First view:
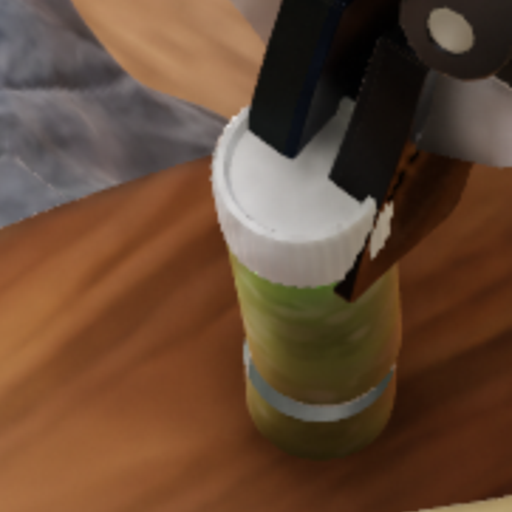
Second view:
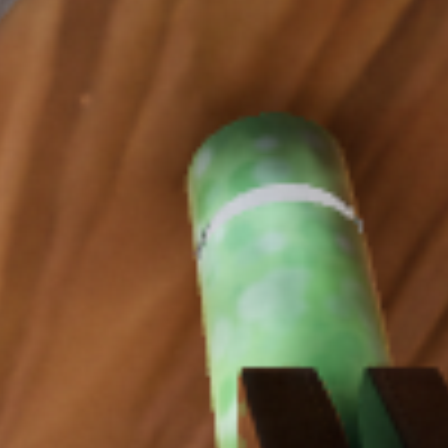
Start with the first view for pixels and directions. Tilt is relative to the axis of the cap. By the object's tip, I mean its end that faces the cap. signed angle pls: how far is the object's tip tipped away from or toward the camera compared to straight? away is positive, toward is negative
+3°
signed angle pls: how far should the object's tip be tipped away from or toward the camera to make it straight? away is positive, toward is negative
-3°
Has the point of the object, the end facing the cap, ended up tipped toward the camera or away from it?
Away from it
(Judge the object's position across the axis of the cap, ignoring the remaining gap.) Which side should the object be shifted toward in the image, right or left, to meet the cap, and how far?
Left, 1 mm
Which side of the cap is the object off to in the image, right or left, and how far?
Right, 1 mm
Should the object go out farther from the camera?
No
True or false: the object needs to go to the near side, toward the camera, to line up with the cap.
True
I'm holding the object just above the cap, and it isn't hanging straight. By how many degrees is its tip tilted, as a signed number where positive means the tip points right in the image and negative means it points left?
2°
